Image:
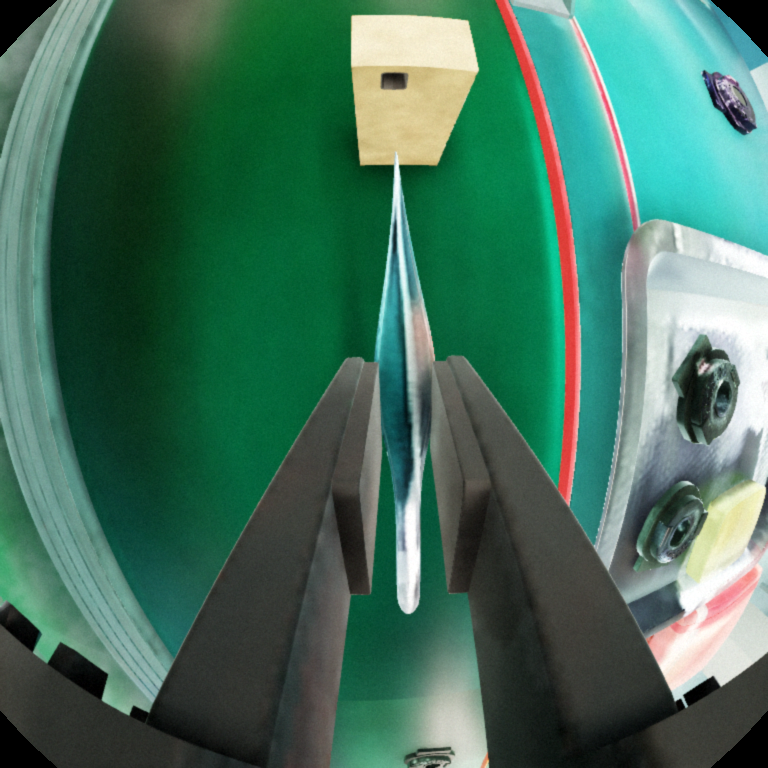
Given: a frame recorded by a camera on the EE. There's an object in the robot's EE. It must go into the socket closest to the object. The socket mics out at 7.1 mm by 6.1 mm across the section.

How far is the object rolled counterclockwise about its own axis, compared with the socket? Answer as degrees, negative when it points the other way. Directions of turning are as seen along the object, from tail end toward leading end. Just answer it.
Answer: 10
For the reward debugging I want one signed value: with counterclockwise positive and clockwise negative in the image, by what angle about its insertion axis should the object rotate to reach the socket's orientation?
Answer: -10°
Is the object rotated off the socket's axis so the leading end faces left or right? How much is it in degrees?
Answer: 0°
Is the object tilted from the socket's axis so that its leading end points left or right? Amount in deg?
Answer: 0°
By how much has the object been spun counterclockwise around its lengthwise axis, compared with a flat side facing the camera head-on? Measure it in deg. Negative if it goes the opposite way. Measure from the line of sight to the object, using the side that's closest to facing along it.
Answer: 5
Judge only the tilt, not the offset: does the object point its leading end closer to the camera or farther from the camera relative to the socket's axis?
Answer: closer
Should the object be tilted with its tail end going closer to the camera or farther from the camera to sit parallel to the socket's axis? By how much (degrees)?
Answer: 2° closer
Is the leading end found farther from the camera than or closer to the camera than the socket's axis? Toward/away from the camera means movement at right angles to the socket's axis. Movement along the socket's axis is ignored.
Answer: closer
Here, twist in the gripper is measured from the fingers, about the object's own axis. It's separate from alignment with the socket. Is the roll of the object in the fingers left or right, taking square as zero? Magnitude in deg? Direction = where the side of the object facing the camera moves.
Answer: 5° left
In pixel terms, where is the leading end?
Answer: (396, 154)
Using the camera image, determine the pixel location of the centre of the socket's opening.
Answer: (394, 81)
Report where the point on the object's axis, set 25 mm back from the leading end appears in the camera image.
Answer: (401, 257)
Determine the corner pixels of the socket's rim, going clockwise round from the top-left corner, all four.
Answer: (382, 73), (407, 73), (405, 89), (381, 88)
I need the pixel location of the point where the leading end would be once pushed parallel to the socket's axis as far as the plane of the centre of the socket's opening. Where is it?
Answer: (392, 77)
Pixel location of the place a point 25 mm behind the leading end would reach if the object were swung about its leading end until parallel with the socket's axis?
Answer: (400, 257)
